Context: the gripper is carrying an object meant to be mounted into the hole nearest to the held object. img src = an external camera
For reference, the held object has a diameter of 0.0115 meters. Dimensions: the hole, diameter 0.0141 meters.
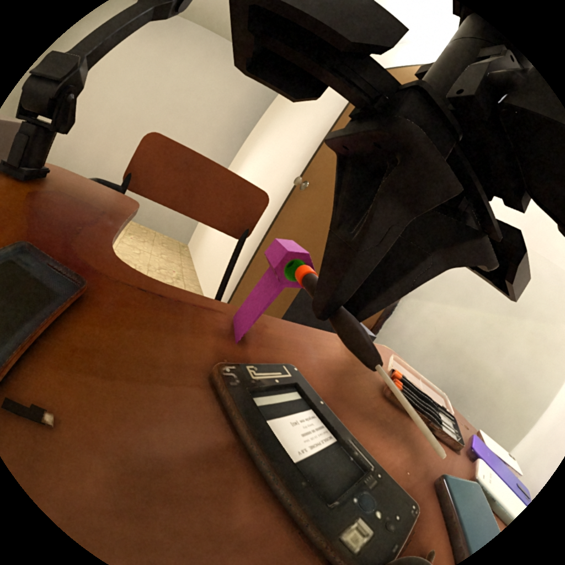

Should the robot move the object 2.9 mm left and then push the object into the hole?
Yes. It's already straight, so go ahead.
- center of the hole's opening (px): (295, 270)
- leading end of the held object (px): (303, 273)
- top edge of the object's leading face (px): (303, 264)
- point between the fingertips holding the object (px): (328, 318)
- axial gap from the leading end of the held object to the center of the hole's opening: 6.8 mm
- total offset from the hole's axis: 2.9 mm
